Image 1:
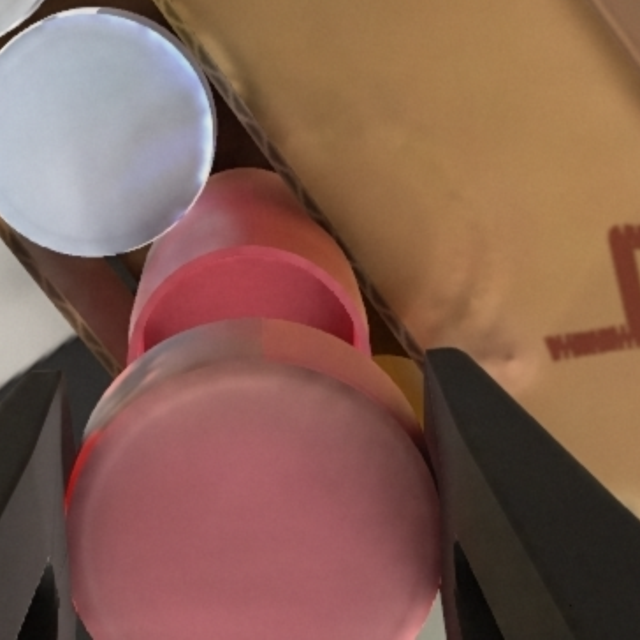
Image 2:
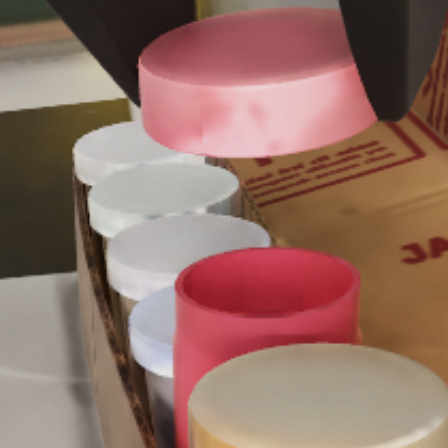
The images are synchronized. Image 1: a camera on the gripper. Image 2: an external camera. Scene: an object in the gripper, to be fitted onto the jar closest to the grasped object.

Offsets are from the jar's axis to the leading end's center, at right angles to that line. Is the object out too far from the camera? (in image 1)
Yes
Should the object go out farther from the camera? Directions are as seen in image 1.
No
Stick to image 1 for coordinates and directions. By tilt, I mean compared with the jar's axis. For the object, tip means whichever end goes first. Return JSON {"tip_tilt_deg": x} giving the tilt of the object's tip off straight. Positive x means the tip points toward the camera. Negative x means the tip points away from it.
{"tip_tilt_deg": 3}
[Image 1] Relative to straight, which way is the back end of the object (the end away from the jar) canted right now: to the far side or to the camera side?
Far side
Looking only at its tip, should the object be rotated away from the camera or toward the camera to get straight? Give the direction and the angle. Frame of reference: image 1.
Away from the camera, 3°
